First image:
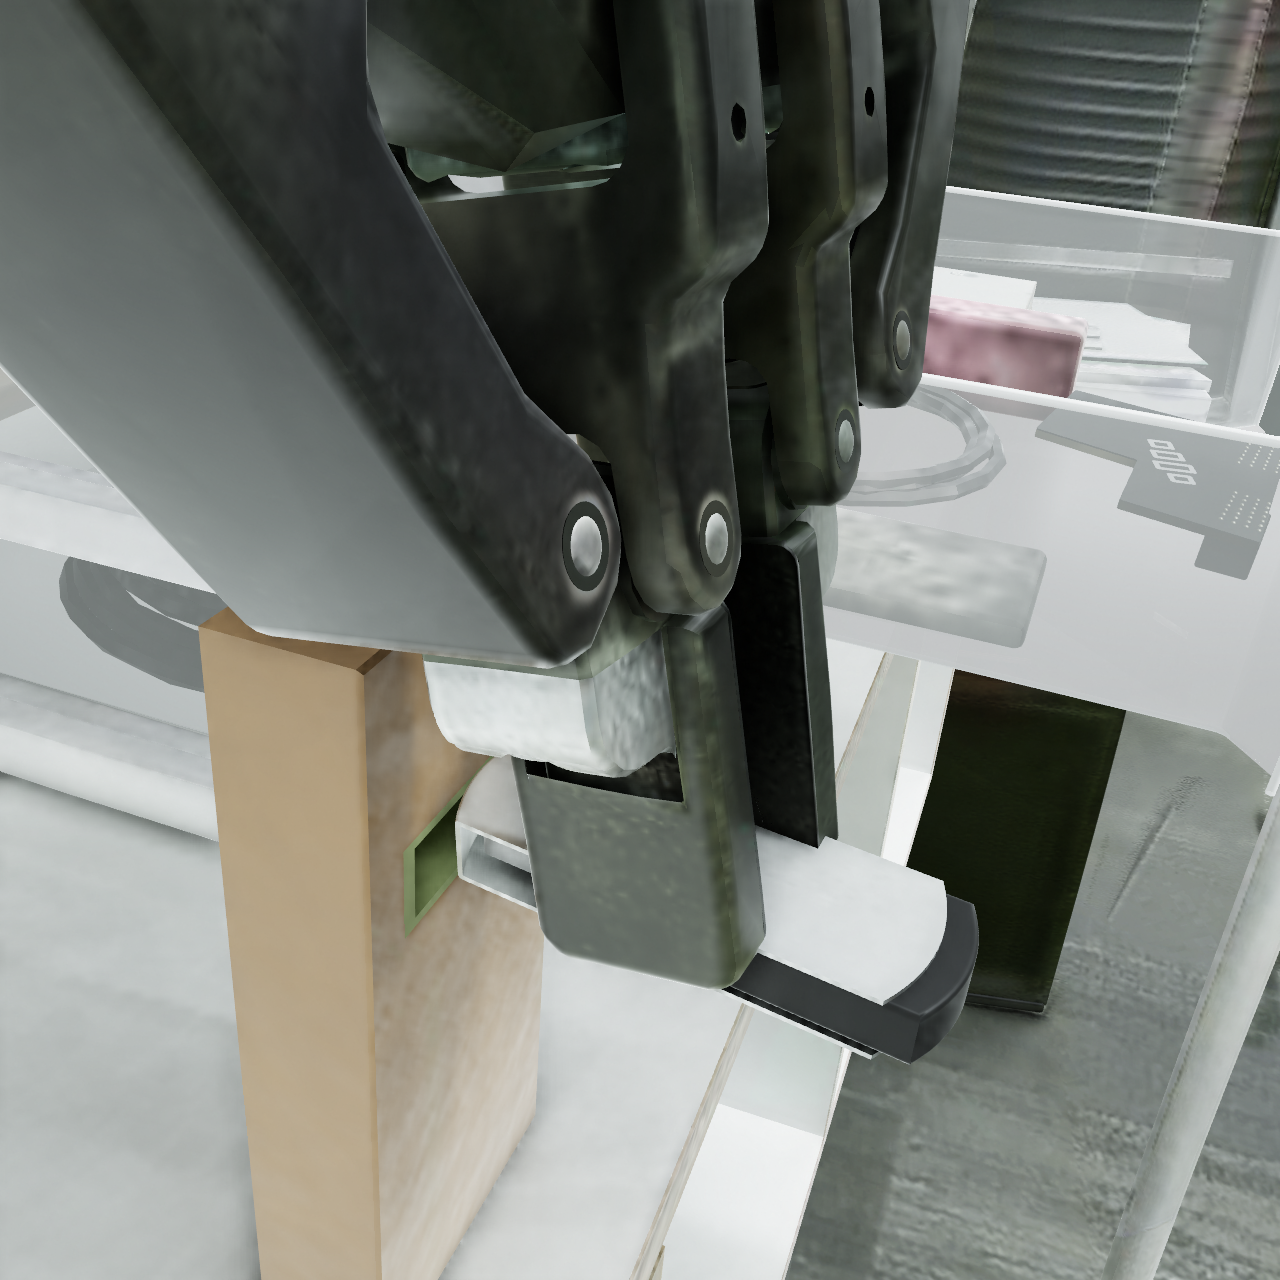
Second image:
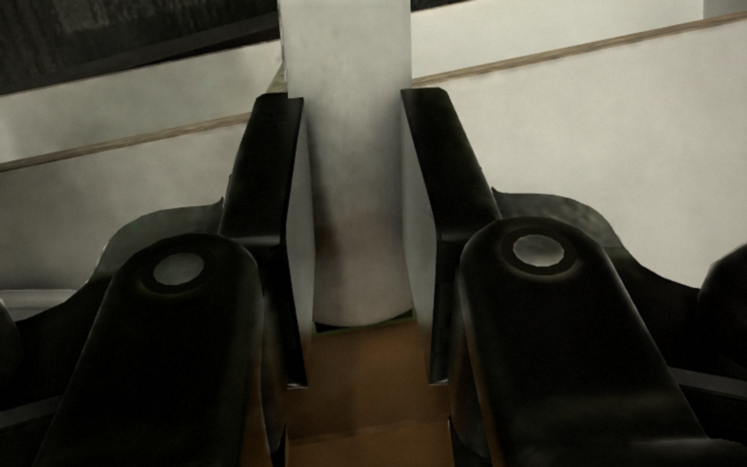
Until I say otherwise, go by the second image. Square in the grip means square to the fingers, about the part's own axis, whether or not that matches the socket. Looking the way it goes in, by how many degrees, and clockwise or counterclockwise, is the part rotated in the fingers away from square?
It's rotated 8° counterclockwise away from square.

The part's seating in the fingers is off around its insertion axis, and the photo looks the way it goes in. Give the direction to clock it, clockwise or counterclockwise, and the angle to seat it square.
clockwise, 8°

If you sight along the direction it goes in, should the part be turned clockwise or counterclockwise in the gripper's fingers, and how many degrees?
Clockwise, 8 degrees

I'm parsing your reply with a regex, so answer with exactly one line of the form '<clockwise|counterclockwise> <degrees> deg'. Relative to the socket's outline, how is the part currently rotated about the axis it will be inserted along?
counterclockwise 7 deg

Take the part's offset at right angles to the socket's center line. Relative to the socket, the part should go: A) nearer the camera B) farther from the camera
B

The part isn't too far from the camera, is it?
No, it isn't.

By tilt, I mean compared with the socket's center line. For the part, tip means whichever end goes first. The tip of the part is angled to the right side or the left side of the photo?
It is angled to the left side.

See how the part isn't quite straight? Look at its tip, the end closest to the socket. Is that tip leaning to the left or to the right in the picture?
Left
